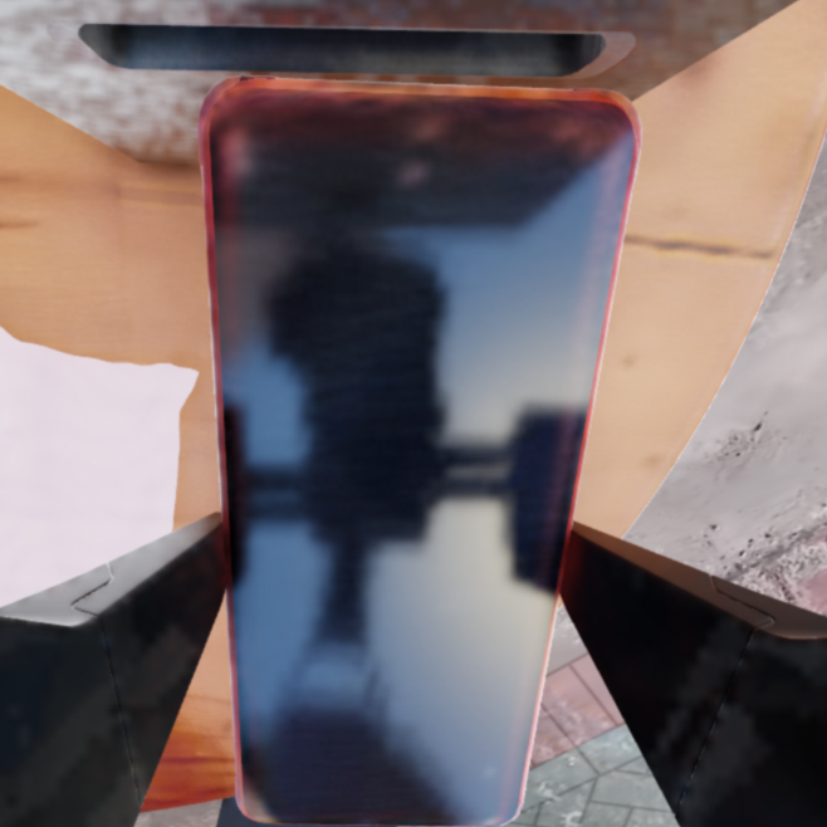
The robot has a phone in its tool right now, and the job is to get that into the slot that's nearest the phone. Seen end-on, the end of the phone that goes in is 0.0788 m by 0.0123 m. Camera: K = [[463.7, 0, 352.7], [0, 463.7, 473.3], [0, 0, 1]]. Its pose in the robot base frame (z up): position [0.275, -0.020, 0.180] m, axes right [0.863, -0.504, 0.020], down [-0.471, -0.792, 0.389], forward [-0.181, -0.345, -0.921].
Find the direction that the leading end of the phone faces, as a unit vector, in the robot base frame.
[0.53, 0.84, -0.11]

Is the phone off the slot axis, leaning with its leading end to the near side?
No

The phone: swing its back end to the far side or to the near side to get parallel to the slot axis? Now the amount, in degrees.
6° to the far side

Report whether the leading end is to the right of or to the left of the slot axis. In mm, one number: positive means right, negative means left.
13.1

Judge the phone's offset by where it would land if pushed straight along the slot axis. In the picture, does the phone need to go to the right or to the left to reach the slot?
It needs to go to the left.

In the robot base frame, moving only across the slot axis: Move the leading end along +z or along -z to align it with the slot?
+z

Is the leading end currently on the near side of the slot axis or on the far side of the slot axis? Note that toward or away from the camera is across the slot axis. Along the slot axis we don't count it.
Far side

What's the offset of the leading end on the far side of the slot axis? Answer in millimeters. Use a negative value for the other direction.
6.5

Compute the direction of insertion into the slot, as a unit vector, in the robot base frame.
[0.51, 0.86, 0.00]

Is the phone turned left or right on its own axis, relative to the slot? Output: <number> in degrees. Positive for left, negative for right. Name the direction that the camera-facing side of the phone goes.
1

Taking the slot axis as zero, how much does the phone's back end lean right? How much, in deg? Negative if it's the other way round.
-1

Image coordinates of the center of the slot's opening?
(346, 53)

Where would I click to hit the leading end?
(422, 90)

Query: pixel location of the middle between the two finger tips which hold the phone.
(384, 536)

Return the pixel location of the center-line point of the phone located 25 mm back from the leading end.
(412, 245)

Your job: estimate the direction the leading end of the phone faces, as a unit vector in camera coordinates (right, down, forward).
[0.03, -0.96, -0.29]

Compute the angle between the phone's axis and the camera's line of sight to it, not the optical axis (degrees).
67

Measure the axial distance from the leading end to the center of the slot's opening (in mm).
3.0

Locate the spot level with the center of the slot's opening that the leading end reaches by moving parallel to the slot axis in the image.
(424, 68)
